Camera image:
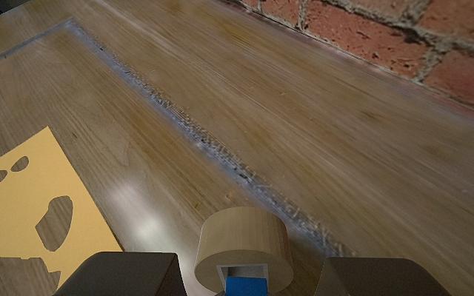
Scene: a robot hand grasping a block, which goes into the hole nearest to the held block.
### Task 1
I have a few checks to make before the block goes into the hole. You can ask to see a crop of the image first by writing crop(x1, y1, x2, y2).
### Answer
crop(180, 196, 280, 296)
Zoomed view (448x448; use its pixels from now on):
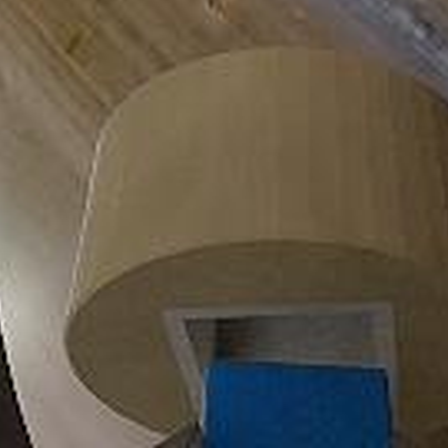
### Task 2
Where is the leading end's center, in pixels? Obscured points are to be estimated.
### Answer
(288, 403)
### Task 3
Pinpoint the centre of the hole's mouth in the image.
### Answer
(286, 361)
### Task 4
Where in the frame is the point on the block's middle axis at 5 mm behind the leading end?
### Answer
(289, 441)
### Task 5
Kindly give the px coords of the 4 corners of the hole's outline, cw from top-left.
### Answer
(182, 318), (372, 311), (382, 401), (209, 405)
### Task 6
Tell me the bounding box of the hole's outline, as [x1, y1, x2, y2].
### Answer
[182, 311, 382, 405]
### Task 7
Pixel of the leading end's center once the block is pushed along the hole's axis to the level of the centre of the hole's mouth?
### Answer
(288, 350)
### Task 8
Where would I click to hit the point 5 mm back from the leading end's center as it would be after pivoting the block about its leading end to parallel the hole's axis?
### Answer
(288, 441)
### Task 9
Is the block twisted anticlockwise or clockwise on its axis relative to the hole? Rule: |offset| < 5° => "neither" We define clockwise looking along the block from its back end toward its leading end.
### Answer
clockwise
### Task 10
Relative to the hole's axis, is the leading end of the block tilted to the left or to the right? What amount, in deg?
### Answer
left, 1°
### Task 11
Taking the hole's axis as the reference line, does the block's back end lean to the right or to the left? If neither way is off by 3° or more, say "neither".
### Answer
neither
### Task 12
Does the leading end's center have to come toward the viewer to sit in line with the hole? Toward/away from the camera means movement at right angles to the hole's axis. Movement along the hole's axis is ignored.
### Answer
no
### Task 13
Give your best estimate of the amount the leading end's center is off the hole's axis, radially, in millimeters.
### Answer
3.6 mm
